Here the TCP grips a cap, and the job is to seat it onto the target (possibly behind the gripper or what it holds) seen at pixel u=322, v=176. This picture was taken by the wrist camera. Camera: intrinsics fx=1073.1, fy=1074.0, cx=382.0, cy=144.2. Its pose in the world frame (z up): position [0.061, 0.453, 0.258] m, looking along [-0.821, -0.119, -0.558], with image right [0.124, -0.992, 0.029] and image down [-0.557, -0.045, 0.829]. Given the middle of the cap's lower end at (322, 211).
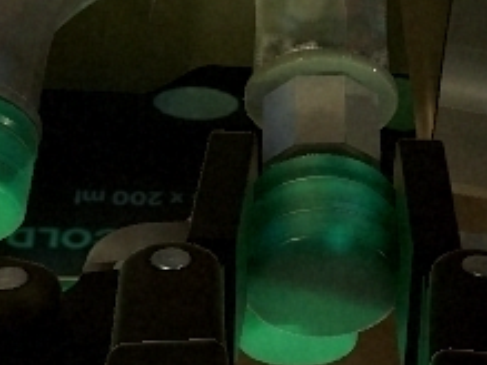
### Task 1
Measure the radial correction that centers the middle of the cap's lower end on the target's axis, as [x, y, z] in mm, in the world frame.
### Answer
[1.9, 0.2, 0.0]

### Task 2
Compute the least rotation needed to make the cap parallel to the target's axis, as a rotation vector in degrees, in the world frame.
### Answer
[1, -14, 0]

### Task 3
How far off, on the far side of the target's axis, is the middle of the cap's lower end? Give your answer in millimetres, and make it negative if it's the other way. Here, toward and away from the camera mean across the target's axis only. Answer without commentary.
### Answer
2

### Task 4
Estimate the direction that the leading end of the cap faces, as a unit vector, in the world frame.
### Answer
[-0.24, -0.02, -0.97]

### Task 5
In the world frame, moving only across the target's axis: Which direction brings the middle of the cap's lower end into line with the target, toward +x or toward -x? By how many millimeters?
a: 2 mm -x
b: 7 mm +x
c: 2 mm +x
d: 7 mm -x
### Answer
c

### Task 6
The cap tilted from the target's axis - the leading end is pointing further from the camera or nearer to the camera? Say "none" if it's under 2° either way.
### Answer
further

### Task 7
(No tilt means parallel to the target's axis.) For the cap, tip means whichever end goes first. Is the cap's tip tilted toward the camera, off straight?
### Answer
No.

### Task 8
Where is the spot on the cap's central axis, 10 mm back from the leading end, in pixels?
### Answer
(322, 257)

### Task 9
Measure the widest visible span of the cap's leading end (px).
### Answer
158

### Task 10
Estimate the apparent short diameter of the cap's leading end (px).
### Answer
111

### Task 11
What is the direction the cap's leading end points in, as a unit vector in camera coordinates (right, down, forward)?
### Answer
[-0.04, -0.67, 0.74]

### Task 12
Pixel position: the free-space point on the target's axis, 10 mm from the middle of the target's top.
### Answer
(322, 229)

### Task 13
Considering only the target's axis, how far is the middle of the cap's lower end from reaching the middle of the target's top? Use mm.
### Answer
5 mm

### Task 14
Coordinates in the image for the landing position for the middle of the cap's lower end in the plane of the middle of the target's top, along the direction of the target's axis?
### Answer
(322, 182)

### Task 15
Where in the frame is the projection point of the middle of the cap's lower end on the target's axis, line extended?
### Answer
(322, 204)
